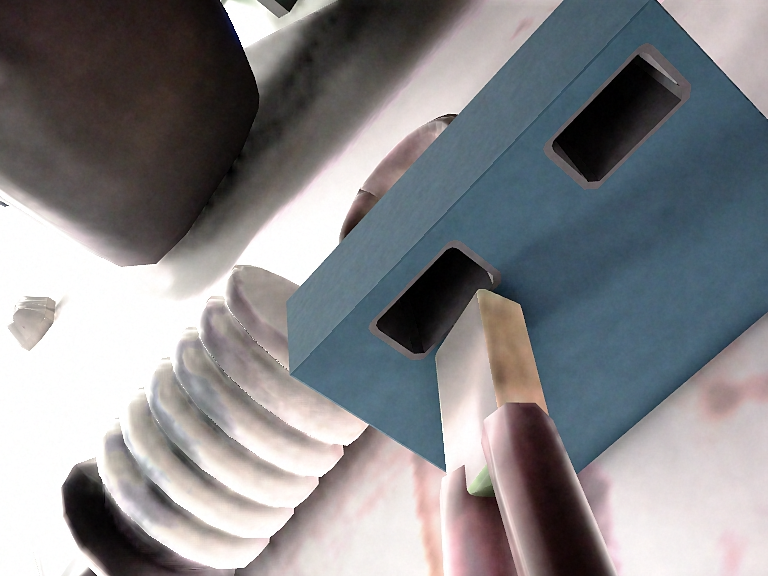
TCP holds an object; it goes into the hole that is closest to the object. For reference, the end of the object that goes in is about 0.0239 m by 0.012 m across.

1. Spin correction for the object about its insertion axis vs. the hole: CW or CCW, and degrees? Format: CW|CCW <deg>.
CW 15
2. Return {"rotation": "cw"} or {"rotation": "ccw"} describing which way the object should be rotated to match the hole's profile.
{"rotation": "cw"}
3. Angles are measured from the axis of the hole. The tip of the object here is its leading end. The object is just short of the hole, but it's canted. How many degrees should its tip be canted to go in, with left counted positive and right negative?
+3°
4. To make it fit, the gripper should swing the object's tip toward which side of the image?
Left
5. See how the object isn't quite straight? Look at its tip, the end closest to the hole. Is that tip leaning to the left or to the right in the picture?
Right
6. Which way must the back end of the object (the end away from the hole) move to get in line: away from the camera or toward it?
Away from the camera
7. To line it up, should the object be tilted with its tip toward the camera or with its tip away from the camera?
Tilt it 3° with its tip toward the camera.
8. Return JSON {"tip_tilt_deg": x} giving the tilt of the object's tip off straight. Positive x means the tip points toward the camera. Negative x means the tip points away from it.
{"tip_tilt_deg": -3}
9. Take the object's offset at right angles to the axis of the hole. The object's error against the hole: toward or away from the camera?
Away
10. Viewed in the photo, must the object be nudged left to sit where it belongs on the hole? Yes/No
Yes
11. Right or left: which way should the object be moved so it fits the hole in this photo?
left
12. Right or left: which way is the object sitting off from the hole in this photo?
right
